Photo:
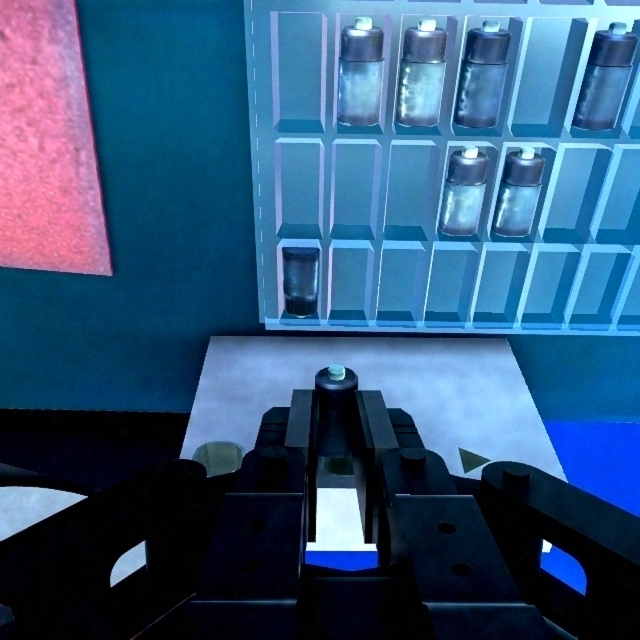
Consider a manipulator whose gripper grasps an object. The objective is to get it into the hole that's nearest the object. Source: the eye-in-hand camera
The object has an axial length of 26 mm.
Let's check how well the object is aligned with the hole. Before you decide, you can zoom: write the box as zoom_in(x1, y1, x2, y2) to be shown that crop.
zoom_in(250, 370, 410, 530)
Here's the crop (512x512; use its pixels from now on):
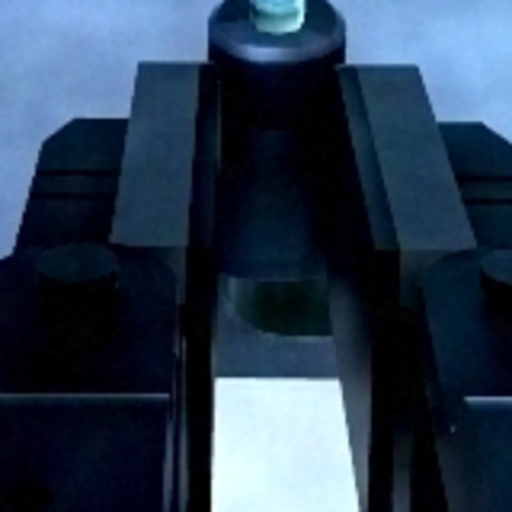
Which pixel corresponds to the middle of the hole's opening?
(304, 285)
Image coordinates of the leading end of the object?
(271, 245)
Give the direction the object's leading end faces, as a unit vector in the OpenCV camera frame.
[-0.01, 0.87, 0.49]
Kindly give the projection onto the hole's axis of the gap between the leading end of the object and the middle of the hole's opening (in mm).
6.7 mm
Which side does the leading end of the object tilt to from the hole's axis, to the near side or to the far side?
Near side
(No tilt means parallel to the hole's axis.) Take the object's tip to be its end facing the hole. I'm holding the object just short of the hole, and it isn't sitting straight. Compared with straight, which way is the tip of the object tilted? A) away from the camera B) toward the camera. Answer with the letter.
B
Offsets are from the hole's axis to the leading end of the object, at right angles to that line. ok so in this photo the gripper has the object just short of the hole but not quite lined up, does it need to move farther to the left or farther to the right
farther to the right
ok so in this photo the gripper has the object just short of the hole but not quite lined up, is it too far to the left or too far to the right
too far to the left
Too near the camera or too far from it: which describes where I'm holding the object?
Too near the camera.
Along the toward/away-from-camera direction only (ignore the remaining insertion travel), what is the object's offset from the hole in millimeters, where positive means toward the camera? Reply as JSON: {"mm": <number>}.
{"mm": 1.7}
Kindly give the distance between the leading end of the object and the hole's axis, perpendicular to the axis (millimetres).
3.5 mm
